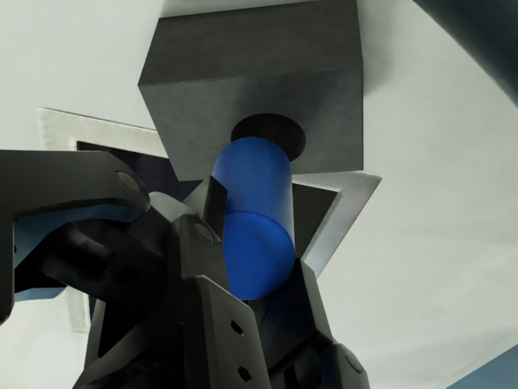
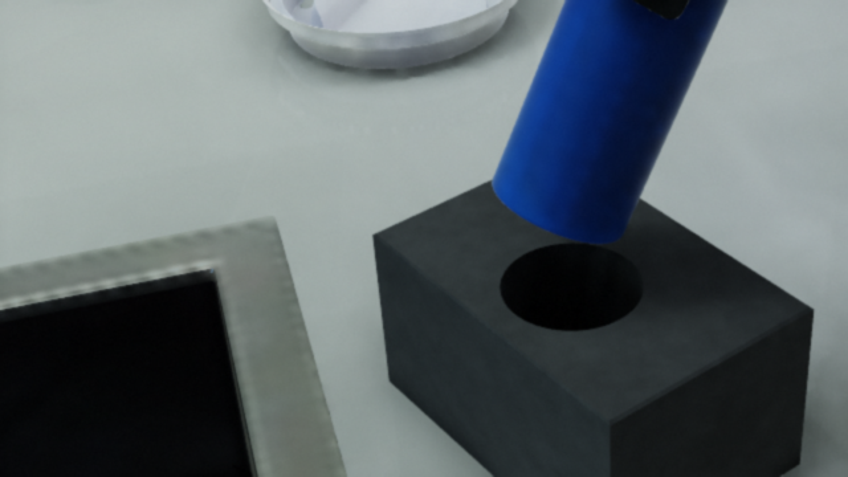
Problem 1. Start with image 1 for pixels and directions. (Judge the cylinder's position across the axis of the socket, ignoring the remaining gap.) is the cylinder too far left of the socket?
yes

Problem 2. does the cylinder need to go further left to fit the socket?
no

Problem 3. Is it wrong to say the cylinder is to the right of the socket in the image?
Yes

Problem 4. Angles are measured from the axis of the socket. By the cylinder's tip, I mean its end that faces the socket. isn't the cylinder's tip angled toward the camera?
no

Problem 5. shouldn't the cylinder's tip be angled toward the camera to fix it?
yes
